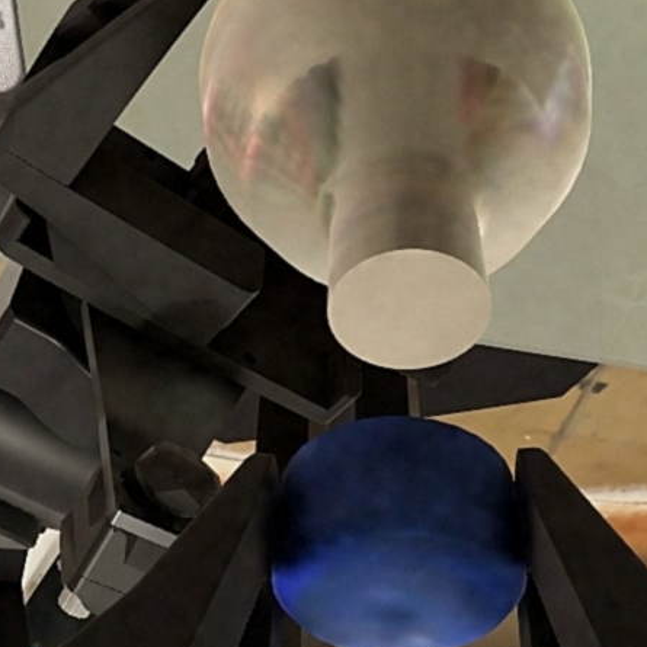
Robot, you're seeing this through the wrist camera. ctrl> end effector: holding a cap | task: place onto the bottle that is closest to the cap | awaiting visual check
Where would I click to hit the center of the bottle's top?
(409, 313)
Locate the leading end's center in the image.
(397, 497)
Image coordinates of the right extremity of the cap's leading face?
(514, 492)
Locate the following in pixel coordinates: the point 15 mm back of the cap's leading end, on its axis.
(399, 600)
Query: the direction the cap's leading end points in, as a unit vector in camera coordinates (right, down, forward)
[-0.05, -0.59, 0.81]
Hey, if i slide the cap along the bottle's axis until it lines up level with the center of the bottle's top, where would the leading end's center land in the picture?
(389, 309)
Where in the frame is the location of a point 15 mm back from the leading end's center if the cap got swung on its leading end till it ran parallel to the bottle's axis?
(403, 606)
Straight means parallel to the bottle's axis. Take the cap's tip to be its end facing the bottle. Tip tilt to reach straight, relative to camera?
5° toward the camera.
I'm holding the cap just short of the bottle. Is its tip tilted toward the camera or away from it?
Away from the camera.
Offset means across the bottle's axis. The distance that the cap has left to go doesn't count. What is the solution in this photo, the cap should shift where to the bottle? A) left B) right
B
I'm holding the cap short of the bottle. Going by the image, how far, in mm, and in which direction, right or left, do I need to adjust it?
3.0 mm, right
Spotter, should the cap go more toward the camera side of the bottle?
No
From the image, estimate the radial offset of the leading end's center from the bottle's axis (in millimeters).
3.2 mm
